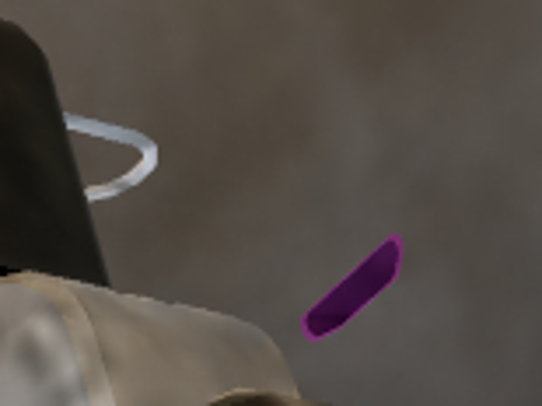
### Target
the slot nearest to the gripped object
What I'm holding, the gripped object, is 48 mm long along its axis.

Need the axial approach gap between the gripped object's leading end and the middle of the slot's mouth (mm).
19 mm

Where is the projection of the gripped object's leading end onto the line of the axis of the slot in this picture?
[162, 281]

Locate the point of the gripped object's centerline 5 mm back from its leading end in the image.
[91, 166]

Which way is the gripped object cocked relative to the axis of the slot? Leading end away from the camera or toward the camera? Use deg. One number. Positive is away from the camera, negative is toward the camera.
7

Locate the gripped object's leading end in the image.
[138, 179]

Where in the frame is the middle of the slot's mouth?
[353, 292]

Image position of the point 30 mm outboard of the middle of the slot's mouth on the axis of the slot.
[38, 273]

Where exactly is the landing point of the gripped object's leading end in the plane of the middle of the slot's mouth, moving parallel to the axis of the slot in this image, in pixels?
[327, 197]

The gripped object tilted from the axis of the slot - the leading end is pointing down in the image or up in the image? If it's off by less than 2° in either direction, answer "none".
Down

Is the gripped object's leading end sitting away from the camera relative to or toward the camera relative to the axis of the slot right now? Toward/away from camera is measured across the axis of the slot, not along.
Away

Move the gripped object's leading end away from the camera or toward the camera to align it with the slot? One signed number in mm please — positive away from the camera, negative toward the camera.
-4

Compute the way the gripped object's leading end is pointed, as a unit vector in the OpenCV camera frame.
[0.66, 0.26, 0.71]
